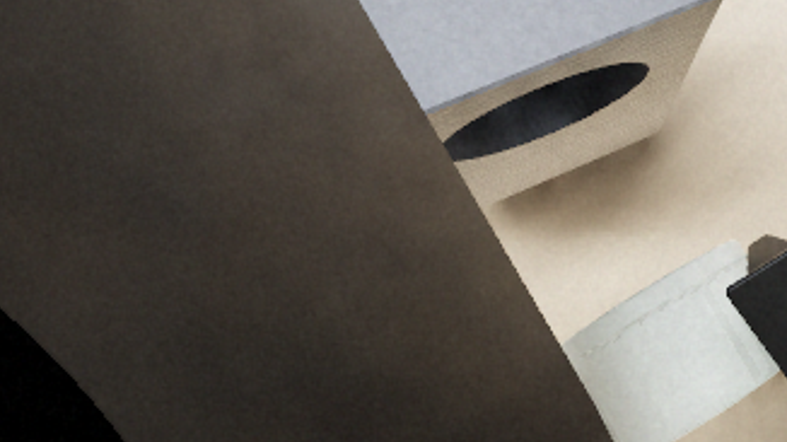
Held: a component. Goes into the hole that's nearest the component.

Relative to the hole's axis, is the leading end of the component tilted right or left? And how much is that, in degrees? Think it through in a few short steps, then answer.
Leading end at (647, 293)
10 mm back along its center line: (681, 351)
If it were straight, that would be at (674, 354)
The difference has a component of 7.7 px right
At about 6.6 px/mm, that's 7.7 / 6.6 = 1.2 mm
Its tail end leans asin(1.2 / 10) = 7° that way, so its leading end points left
So: left, 7°

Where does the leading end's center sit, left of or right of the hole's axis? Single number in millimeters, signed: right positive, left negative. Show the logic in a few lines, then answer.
Leading end at (647, 293), hole at (545, 113)
Gap along the axis ≈ 32.5 mm
Pushed straight in, it lands at (565, 104)
Its miss has a component of 21.6 px right
Scale that way ≈ 6.27 px/mm
Offset = 21.6 / 6.27 = 3.4 mm
So: 3.4

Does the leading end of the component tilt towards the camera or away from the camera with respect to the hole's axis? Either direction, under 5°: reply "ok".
away
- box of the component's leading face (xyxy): [555, 238, 736, 350]
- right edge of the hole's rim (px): (649, 69)
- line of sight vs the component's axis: 87°
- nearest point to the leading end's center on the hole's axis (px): (627, 303)
